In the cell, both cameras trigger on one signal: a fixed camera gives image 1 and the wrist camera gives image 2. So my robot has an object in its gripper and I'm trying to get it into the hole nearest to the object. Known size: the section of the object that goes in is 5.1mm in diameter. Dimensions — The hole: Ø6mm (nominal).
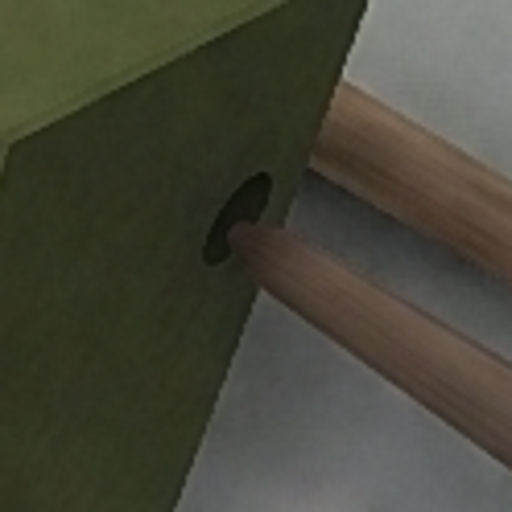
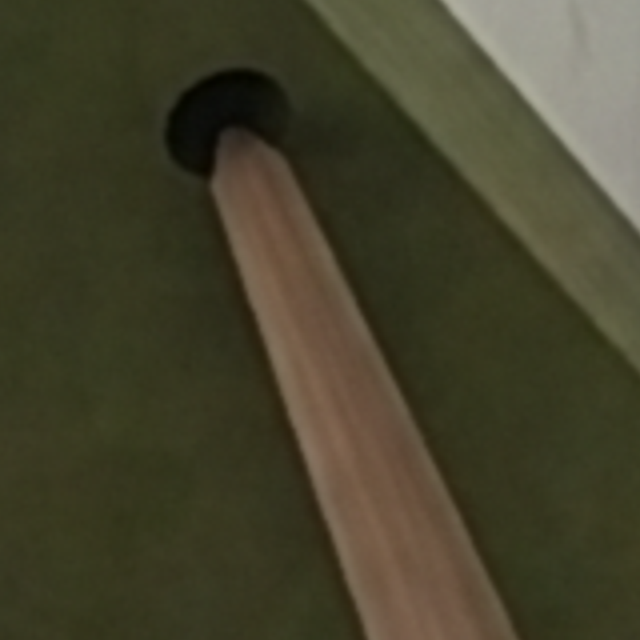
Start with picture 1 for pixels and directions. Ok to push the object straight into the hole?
No. Tilt the object's back end 2° away from the camera, pivoting on its leading end. Move the object 1 mm up in the image. Then slide it straight in.
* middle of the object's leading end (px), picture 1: (234, 231)
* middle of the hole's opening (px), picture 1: (237, 219)
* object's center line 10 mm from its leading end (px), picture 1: (376, 325)
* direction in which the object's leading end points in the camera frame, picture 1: [-0.68, -0.55, 0.49]
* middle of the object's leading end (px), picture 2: (233, 137)
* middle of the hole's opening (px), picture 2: (228, 124)
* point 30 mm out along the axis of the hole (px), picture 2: (439, 546)
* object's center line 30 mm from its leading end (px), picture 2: (415, 578)
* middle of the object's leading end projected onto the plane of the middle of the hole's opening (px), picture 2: (232, 135)
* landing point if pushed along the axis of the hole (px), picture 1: (231, 229)
